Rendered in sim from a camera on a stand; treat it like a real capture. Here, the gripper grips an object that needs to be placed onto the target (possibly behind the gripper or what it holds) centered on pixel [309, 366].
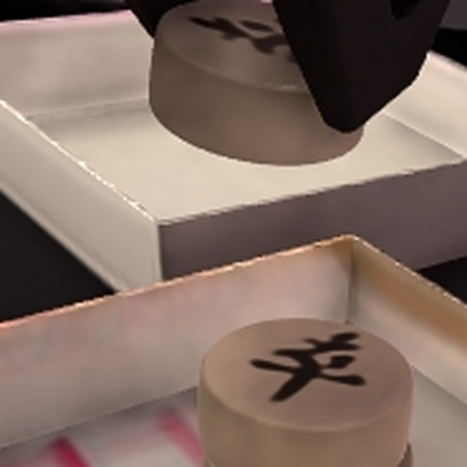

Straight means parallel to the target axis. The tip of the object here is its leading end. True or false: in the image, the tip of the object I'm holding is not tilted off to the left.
False
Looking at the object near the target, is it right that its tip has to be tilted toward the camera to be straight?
Yes
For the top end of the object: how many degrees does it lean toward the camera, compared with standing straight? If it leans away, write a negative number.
+4.5°
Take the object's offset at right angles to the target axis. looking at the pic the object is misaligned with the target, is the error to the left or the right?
to the left
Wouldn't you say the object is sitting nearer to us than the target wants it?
No
